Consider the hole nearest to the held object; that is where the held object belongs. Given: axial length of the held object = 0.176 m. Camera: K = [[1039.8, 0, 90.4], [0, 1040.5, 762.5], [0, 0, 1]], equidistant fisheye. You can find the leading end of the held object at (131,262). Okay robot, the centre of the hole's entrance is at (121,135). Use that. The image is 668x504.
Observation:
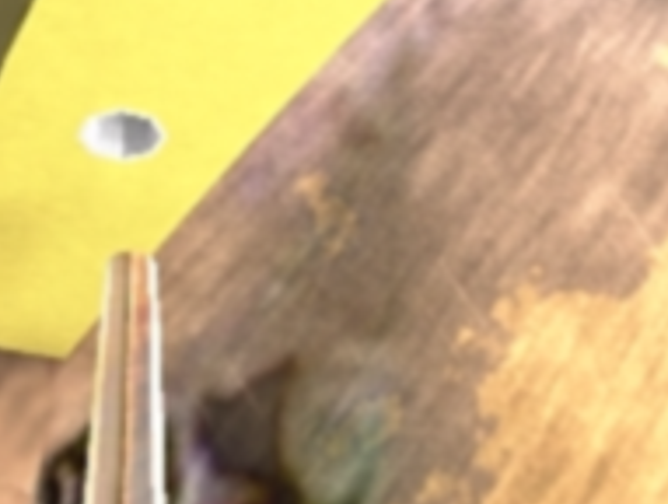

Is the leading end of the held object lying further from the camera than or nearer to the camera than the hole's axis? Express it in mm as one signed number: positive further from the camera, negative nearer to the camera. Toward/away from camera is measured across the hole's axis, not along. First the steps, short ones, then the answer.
Leading end at (131,262), hole at (121,135)
Gap along the axis ≈ 18.2 mm
Pushed straight in, it lands at (133,147)
Its miss has a component of 11.4 px further from the camera
Scale that way ≈ 4.54 px/mm
Offset = 11.4 / 4.54 = 2.5 mm
Final answer: 2.5
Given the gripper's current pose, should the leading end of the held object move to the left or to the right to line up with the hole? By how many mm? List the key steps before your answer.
Leading end at (131,262), hole at (121,135)
Gap along the axis ≈ 18.2 mm
Pushed straight in, it lands at (133,147)
Its miss has a component of 12.0 px to the right
Scale that way ≈ 7.9 px/mm
Offset = 12.0 / 7.9 = 1.5 mm
Final answer: 1.5 mm left
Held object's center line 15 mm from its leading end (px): (128,371)
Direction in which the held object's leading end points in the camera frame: [0.04, -1.00, 0.05]
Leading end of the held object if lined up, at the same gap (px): (118,252)
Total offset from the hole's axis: 2.9 mm
